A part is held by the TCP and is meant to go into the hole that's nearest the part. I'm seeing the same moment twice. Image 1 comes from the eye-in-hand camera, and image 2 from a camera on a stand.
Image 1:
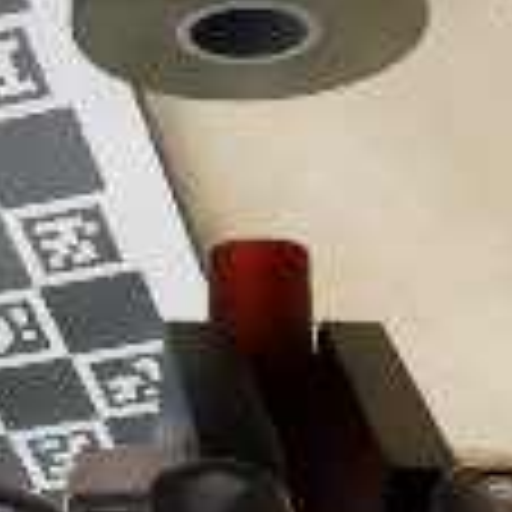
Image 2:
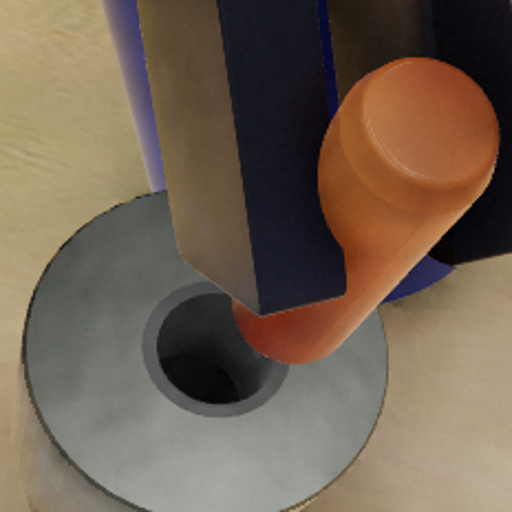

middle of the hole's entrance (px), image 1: x=248, y=33
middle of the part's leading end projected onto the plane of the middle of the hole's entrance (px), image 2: x=241, y=380
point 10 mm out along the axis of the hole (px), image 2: x=234, y=320
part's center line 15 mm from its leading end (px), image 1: x=261, y=377
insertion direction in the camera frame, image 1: [0.01, -0.94, 0.35]
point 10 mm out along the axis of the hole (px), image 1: x=250, y=110
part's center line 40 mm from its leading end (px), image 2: x=421, y=134
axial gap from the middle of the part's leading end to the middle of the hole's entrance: 25.7 mm
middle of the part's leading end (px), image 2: x=291, y=309
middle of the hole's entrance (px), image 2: x=218, y=348
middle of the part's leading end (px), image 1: x=258, y=250
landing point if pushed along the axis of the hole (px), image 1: x=252, y=50

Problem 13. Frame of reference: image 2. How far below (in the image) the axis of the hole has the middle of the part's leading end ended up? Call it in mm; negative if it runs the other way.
3.7

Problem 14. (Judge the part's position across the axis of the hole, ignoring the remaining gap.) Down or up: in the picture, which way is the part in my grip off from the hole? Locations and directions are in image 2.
down
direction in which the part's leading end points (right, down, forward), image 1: [0.01, -0.94, 0.33]

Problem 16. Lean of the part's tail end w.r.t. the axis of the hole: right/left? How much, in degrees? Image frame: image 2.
right, 0.5 deg
